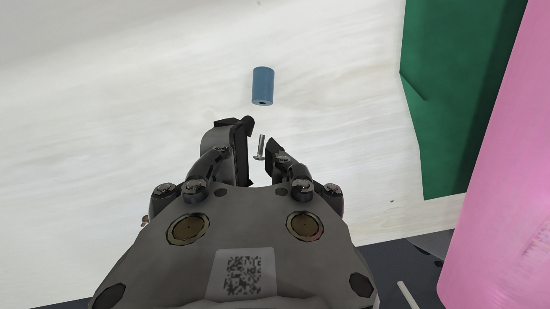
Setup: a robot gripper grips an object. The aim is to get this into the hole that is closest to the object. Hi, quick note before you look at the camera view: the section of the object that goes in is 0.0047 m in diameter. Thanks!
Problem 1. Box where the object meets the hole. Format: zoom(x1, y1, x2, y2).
zoom(220, 90, 320, 190)
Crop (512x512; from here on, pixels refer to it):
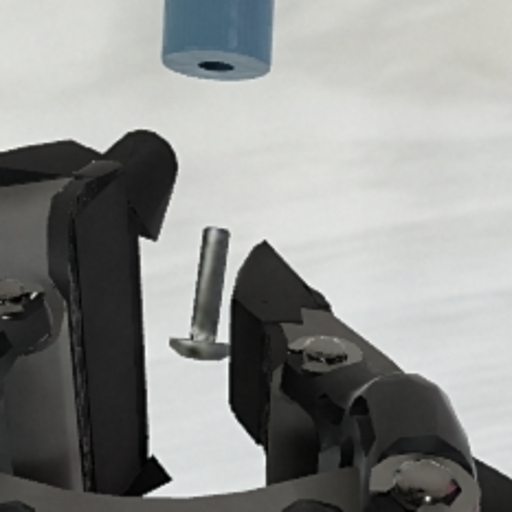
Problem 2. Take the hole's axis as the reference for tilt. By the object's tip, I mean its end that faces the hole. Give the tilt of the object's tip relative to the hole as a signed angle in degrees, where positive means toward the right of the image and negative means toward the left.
+4.3°
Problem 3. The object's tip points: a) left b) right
b
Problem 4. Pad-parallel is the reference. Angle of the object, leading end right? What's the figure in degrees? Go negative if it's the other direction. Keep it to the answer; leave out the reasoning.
7.3
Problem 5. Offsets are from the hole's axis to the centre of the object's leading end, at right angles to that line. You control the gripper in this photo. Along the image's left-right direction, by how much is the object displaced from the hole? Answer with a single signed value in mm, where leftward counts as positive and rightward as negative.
-1.6 mm
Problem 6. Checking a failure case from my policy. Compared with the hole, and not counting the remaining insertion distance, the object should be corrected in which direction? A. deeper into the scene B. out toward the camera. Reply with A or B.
A
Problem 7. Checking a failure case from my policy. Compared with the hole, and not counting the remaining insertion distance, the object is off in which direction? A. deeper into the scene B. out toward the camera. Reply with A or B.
B
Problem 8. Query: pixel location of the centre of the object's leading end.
(217, 228)
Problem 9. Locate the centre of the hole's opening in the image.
(216, 66)
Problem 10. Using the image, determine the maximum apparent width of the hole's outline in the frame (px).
37
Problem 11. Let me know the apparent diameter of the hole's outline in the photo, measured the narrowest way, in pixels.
10
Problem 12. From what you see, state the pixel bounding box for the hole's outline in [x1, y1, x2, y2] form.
[197, 61, 234, 71]
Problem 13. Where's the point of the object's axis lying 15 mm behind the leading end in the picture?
(206, 313)
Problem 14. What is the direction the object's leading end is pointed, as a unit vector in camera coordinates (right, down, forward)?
[0.13, -0.99, -0.02]
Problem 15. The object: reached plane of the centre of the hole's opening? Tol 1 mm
No
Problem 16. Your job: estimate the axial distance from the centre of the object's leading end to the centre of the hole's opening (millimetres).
28.6
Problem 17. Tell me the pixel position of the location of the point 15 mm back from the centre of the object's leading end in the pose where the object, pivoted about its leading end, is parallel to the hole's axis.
(212, 314)
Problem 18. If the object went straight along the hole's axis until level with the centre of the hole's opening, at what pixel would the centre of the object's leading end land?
(225, 62)
